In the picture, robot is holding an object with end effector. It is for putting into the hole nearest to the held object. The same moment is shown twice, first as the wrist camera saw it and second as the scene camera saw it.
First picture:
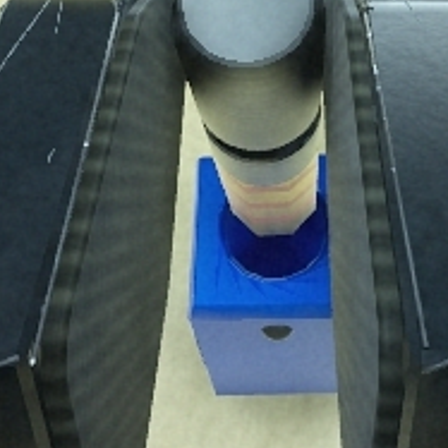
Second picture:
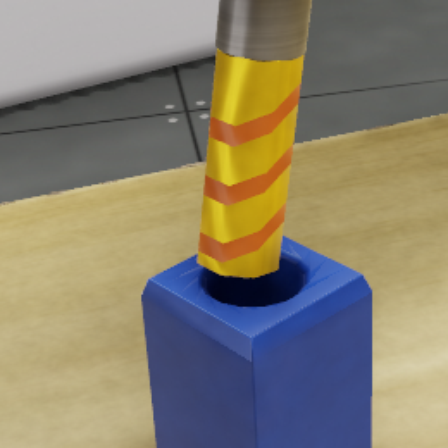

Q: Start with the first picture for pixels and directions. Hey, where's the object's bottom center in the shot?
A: [273, 193]
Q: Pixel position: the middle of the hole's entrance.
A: [275, 226]
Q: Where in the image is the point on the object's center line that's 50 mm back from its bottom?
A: [256, 73]
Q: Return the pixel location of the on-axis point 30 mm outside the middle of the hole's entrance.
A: [266, 126]
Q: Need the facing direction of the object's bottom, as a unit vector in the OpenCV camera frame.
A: [0.00, 0.40, 0.92]
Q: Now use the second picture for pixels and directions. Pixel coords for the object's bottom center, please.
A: [237, 261]
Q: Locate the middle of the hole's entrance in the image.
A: [254, 276]
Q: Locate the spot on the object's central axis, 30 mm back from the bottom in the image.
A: [259, 57]
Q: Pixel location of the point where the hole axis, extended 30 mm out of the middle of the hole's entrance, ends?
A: [244, 87]
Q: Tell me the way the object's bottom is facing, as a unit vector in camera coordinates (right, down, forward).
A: [-0.04, 0.90, 0.42]
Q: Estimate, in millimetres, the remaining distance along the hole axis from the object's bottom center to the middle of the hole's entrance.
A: 4.1 mm
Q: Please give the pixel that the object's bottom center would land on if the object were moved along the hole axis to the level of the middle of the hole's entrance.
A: [238, 284]
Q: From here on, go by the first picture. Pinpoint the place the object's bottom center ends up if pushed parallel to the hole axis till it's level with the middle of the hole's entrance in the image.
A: [274, 205]
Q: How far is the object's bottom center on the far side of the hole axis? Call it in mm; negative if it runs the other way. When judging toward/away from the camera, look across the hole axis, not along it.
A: 3.1
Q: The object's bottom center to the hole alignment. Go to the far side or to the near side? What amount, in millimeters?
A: Near side, 3.1 mm
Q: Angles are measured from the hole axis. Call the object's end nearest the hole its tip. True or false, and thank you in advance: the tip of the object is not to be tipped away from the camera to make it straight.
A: True
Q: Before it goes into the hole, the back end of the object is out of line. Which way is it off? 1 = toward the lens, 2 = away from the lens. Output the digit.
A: 1
